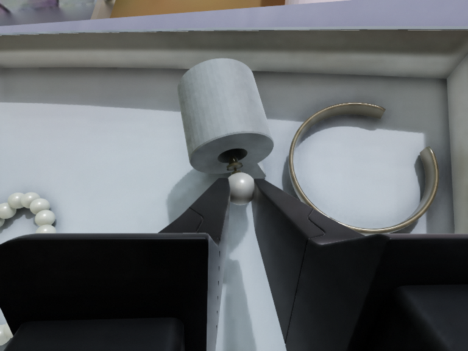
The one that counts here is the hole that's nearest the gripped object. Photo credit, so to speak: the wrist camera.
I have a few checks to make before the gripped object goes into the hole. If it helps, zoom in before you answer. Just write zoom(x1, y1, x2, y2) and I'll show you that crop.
zoom(180, 120, 280, 220)
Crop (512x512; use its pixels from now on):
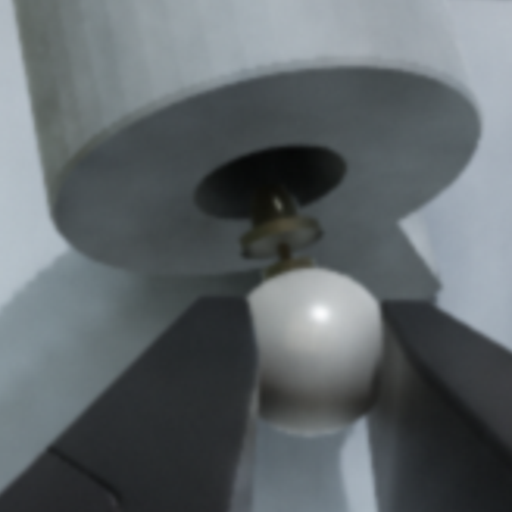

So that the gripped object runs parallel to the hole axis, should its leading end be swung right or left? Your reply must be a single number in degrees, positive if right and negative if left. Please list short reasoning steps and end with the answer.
Leading end at (267, 186)
20 mm back along its center line: (329, 425)
If it were straight, that would be at (322, 421)
The difference has a component of 5.5 px right
At about 13.15 px/mm, that's 5.5 / 13.15 = 0.4 mm
Its tail end leans asin(0.4 / 20) = 1° that way, so its leading end points left
Answer: 1

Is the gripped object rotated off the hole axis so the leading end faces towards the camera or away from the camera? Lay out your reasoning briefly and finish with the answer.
If it were straight, the gripped object would be seen about 65° from end-on
It's seen about 72° from end-on
Its tail end leans 72 - 65 = 7° away from the camera, so its leading end points towards the camera
Answer: towards

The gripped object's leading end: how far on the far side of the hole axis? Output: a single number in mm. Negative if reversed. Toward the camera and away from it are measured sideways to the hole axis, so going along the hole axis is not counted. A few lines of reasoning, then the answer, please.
Leading end at (267, 186), hole at (270, 184)
Gap along the axis ≈ 0.3 mm
Pushed straight in, it lands at (266, 182)
Its miss has a component of 2.4 px towards the camera
Scale that way ≈ 5.29 px/mm
Offset = 2.4 / 5.29 = 0.5 mm
Answer: -0.5
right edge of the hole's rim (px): (347, 165)
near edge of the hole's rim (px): (262, 149)
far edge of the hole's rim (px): (277, 215)
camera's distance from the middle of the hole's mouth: 11.3 cm
